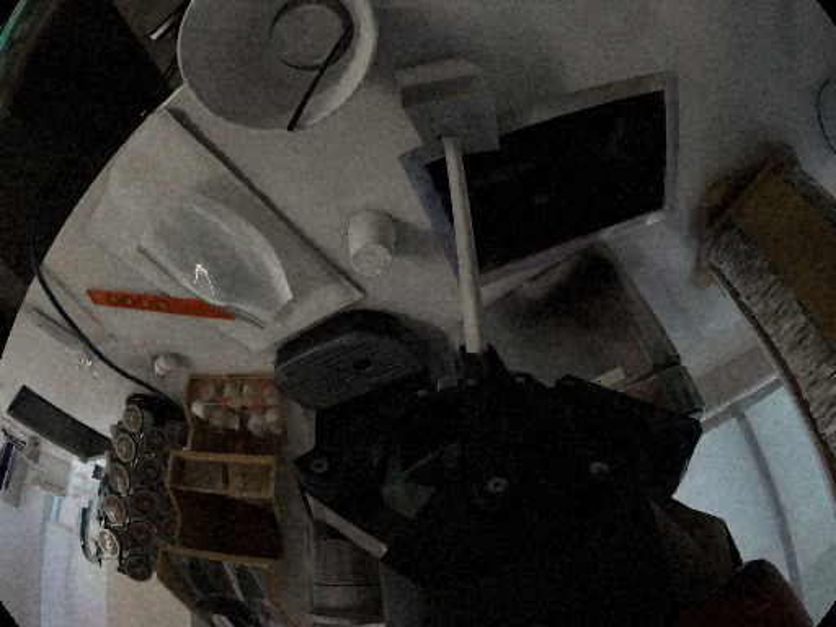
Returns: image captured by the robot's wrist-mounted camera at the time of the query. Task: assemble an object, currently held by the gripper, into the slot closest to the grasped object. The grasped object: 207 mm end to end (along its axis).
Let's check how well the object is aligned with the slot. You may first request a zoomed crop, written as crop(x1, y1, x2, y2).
crop(350, 100, 520, 270)
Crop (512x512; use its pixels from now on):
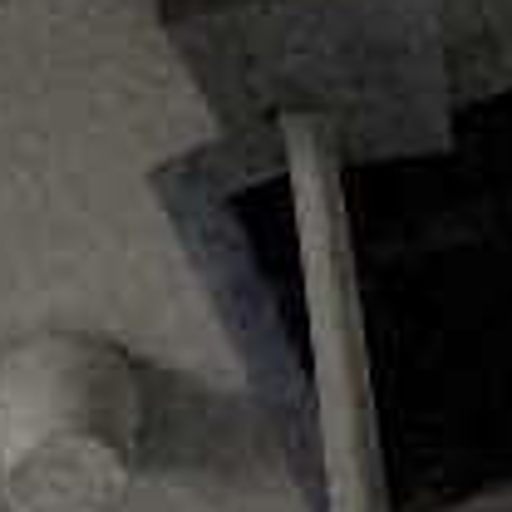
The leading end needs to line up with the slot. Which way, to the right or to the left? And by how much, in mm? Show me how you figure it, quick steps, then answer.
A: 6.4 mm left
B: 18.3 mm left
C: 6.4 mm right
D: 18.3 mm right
Leading end at (305, 113), slot at (277, 114)
Gap along the axis ≈ 2.3 mm
Pushed straight in, it lands at (304, 104)
Its miss has a component of 28.7 px to the right
Scale that way ≈ 4.49 px/mm
Offset = 28.7 / 4.49 = 6.4 mm
Answer: A
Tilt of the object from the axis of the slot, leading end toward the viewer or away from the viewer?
away
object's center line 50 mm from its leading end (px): (331, 280)
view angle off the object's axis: 41 deg
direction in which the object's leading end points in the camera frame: [-0.04, -0.93, 0.35]
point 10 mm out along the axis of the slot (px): (281, 153)
